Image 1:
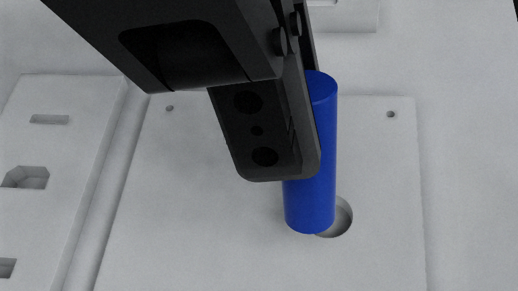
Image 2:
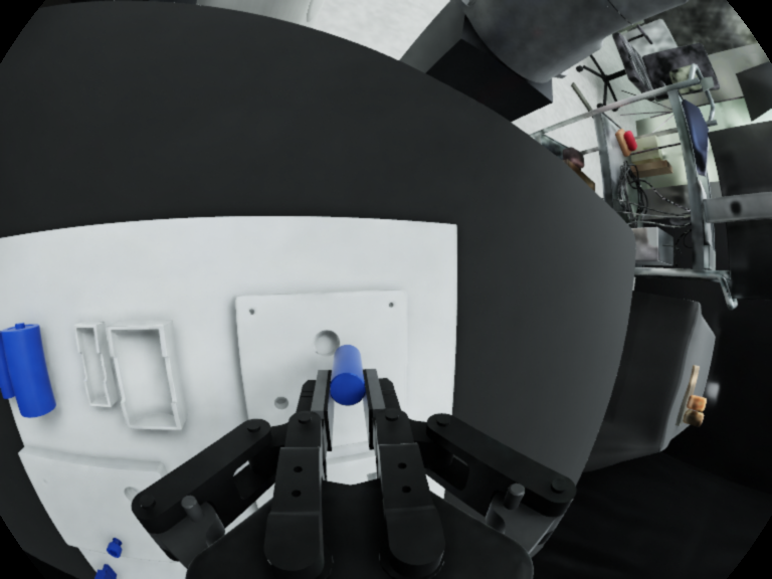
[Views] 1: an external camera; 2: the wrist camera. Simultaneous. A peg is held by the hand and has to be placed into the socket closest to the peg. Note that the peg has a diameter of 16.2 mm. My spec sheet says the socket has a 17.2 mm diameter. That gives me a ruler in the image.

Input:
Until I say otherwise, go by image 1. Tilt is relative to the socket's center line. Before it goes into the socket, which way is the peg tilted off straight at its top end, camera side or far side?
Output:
Far side
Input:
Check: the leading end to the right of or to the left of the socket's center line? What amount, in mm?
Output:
left, 6 mm
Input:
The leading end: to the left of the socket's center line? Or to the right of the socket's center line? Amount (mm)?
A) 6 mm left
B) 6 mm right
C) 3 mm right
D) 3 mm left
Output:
A
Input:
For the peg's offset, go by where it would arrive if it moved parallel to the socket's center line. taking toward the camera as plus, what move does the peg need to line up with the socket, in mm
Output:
-9 mm
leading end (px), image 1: (309, 215)
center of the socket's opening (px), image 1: (327, 214)
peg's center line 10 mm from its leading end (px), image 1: (308, 193)
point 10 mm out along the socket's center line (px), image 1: (327, 201)
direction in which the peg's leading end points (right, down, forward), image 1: [0.08, 0.76, 0.64]
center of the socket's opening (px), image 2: (326, 343)
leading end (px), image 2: (347, 357)
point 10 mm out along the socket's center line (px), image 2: (329, 347)
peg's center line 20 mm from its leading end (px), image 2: (347, 368)
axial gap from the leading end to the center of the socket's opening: 17 mm
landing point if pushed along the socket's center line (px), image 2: (340, 350)
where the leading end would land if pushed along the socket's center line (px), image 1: (310, 237)
